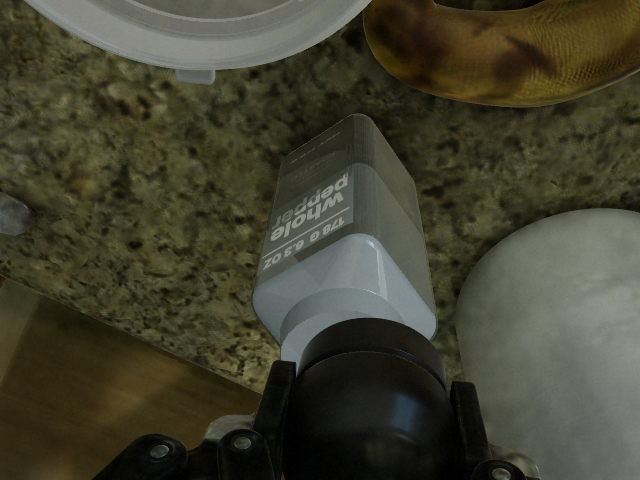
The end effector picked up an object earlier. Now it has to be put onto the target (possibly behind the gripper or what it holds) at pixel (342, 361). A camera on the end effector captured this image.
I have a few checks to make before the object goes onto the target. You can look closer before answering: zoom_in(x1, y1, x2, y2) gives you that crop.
zoom_in(200, 170, 510, 480)
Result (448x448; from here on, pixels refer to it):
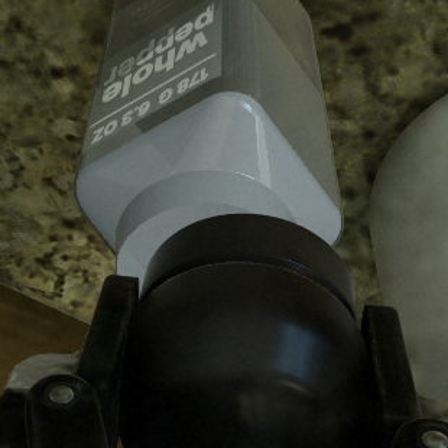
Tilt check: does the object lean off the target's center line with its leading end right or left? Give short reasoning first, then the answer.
Leading end at (247, 295)
30 mm back along its center line: (242, 402)
If it were straight, that would be at (251, 404)
The difference has a component of 9.3 px left
At about 5.12 px/mm, that's 9.3 / 5.12 = 1.8 mm
Its tail end leans asin(1.8 / 30) = 3° that way, so its leading end points right
Answer: right
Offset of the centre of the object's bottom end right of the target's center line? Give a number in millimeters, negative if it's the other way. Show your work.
Leading end at (247, 295), target at (206, 276)
Gap along the axis ≈ 4.4 mm
Pushed straight on, it lands at (247, 281)
Its miss has a component of 40.9 px right
Scale that way ≈ 4.4 px/mm
Offset = 40.9 / 4.4 = 9.3 mm
Answer: 9.3
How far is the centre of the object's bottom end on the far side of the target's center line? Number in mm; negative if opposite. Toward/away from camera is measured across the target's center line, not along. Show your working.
Leading end at (247, 295), target at (206, 276)
Gap along the axis ≈ 4.4 mm
Pushed straight on, it lands at (247, 281)
Its miss has a component of 5.0 px away from the camera
Scale that way ≈ 3.27 px/mm
Offset = 5.0 / 3.27 = 1.5 mm
Answer: 1.5
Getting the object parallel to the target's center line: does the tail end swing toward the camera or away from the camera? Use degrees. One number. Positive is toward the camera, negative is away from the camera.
0
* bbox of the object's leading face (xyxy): [143, 211, 354, 369]
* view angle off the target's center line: 43 degrees
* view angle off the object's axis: 44 degrees
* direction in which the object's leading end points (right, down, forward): [0.10, -0.53, 0.84]
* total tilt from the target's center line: 3 degrees
